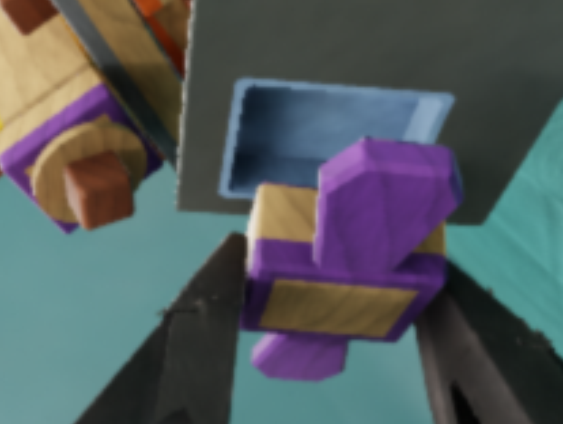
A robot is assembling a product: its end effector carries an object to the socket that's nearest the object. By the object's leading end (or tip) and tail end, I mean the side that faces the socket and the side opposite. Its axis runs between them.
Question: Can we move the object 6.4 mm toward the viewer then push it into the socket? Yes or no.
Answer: No. Tilt the object's tail end 4 deg to the right and 3 deg toward the viewer, pivoting on its leading end. Then make that move, and slide it straight in.
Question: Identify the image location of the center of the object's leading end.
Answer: [335, 229]
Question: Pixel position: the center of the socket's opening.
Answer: [328, 149]
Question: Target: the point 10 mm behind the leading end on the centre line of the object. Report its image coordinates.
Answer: [334, 279]
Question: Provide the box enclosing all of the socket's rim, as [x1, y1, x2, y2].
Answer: [227, 84, 444, 202]
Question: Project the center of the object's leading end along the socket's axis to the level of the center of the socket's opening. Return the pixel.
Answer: [331, 168]
